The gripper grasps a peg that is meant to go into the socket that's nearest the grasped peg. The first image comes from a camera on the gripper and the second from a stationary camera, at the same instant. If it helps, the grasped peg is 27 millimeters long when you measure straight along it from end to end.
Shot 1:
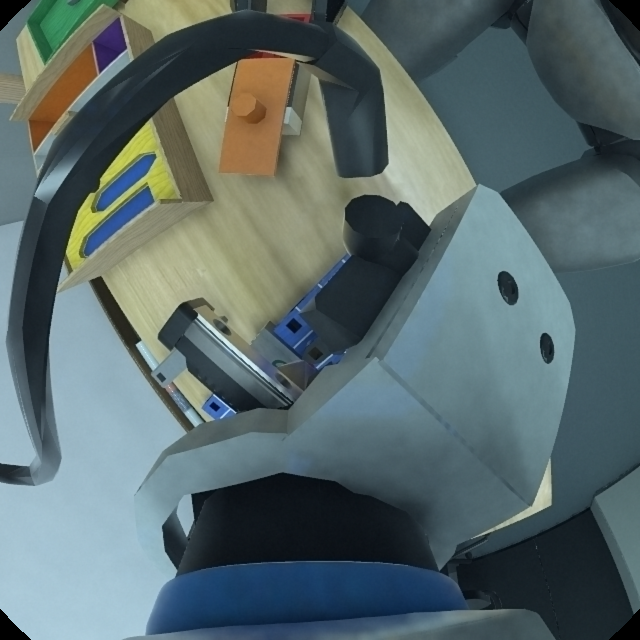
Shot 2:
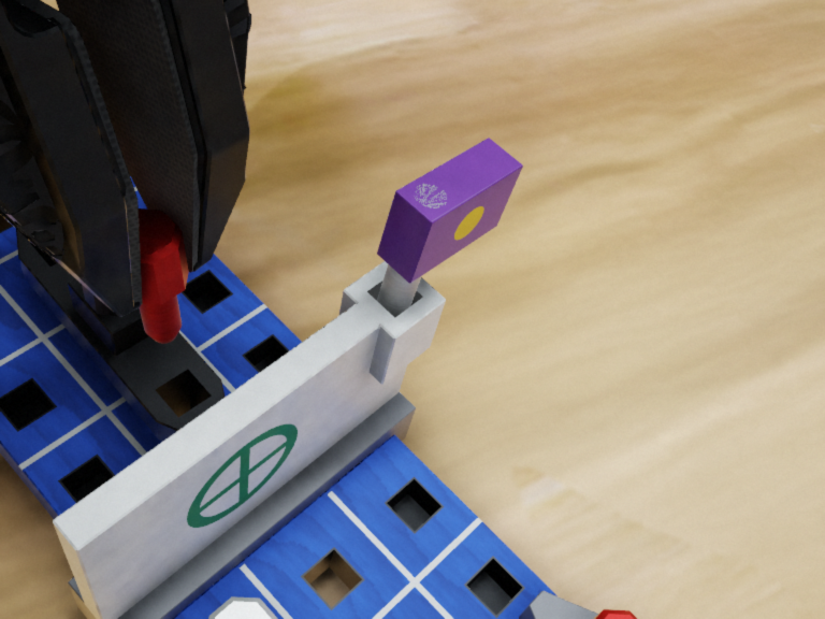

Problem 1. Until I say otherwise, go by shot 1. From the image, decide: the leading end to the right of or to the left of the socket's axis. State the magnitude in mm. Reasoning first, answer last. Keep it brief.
Leading end at (310,366), socket at (315,353)
Gap along the axis ≈ 20.3 mm
Pushed straight in, it lands at (315,350)
Its miss has a component of 1.0 px to the left
Scale that way ≈ 1.52 px/mm
Offset = 1.0 / 1.52 = 0.7 mm
Answer: Left, 0.7 mm

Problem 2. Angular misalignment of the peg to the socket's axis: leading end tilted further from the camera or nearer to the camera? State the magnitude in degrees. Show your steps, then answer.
If it were straight, the peg would be seen about 32° from end-on
It's seen about 27° from end-on
Its tail end leans 32 - 27 = 5° nearer to the camera, so its leading end points further from the camera
Answer: Further, 5°

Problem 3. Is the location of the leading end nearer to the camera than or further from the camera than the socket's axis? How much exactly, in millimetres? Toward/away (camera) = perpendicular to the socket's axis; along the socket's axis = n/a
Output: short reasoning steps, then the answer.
Shot 1: leading end at (310,366), socket at (315,353)
Shot 2: leading end at (164,334), socket at (183,392)
Let g be the gap along the axis, d the offset away from shot 1's camera, and s the offset to the right in shot 1
s ≈ -0.7 mm
In shot 1 it looks 7.9 mm out along the axis: 0.49 g + 0.87 d = 7.9
In shot 2 it looks 10.4 mm out along the axis: 0.49 g - 0.42 d + 0.77 s = 10.4
Solving: g = 20.3 mm, d = -2.4 mm
Answer: Nearer, 2.4 mm
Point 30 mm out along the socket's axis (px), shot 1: (307,378)
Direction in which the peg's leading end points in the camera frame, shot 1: [0.08, -0.30, 0.95]
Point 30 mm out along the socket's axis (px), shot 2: (177,305)
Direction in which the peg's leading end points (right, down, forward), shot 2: [-0.09, 0.60, 0.79]
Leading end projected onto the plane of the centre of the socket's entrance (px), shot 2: (170,391)
